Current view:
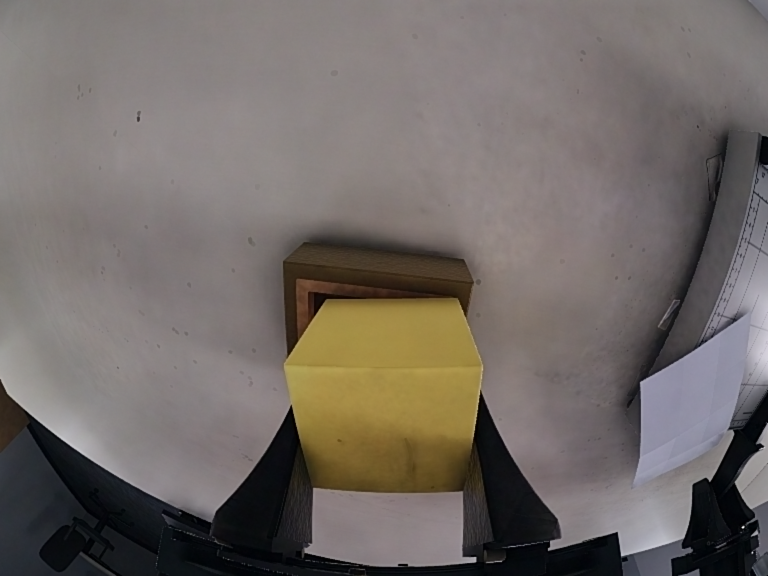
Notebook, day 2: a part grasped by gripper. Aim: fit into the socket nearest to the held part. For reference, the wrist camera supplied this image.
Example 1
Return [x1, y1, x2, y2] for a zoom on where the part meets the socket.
[280, 190, 610, 520]
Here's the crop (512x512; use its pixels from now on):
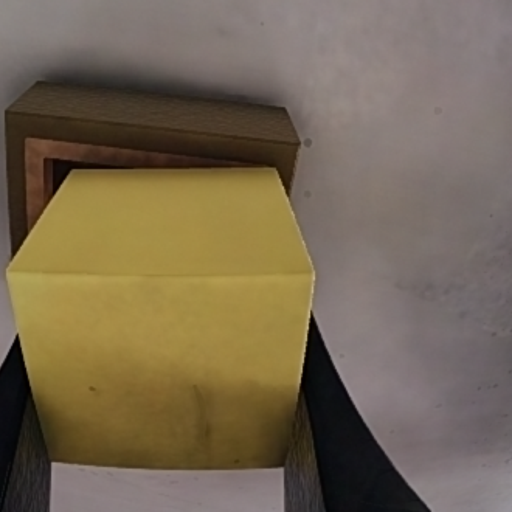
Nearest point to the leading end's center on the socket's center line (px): [136, 260]
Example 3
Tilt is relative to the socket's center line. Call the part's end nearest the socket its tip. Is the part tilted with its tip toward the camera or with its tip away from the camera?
It's tilted 5° with its tip away from the camera.
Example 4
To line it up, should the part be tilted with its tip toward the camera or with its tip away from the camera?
Tilt it 5° with its tip toward the camera.
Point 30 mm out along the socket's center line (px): [124, 315]
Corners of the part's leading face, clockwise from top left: [70, 168], [276, 166], [265, 332], [89, 331]
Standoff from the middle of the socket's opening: 3.2 mm
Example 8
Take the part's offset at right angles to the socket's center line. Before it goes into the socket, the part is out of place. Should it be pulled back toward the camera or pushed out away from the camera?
Pushed out
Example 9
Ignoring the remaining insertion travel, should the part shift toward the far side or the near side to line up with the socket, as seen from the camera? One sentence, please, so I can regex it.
It should shift toward the far side.
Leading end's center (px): [175, 258]
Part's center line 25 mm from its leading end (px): [170, 304]
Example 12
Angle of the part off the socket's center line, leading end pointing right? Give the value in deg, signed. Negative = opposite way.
0
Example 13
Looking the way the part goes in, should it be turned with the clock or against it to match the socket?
With it
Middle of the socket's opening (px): [137, 254]
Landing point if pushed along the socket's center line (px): [175, 252]
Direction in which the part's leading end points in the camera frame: [0.07, -0.31, 0.95]
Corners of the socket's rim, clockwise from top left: [43, 157], [248, 180], [218, 334], [47, 311]
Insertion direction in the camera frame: [0.08, -0.39, 0.92]
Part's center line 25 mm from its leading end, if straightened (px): [169, 309]
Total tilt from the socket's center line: 5 degrees
